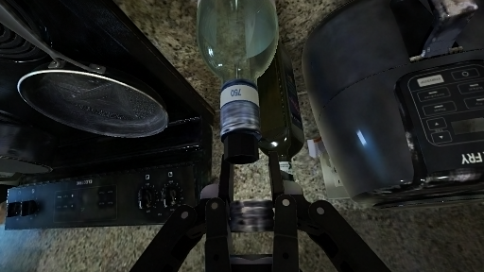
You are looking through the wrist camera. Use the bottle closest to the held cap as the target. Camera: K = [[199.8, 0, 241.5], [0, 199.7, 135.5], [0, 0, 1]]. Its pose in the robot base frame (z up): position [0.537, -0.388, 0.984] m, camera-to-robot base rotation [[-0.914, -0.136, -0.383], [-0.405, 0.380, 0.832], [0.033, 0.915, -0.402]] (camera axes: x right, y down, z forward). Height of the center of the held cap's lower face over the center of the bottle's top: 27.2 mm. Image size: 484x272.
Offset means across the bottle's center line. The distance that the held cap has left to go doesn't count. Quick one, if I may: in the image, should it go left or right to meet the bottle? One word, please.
left

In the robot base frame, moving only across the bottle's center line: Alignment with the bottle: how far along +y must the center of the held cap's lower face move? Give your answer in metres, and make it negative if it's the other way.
-0.0071

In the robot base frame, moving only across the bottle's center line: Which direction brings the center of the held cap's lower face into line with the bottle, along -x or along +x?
+x

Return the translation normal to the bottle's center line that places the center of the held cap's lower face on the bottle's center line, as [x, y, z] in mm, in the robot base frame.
[9.3, -7.1, 0.0]

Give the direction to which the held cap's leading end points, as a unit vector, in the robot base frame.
[-0.04, 0.04, -1.00]

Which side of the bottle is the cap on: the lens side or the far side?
the far side
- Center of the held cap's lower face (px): (251, 202)
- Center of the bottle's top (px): (241, 159)
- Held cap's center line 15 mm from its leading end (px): (252, 226)
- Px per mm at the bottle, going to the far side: 0.4
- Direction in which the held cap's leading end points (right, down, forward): [-0.02, -0.89, 0.45]
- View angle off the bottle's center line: 73.1 degrees
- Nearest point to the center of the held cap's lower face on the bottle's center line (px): (242, 201)
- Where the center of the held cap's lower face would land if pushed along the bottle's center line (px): (249, 163)
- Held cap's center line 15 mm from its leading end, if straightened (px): (252, 226)
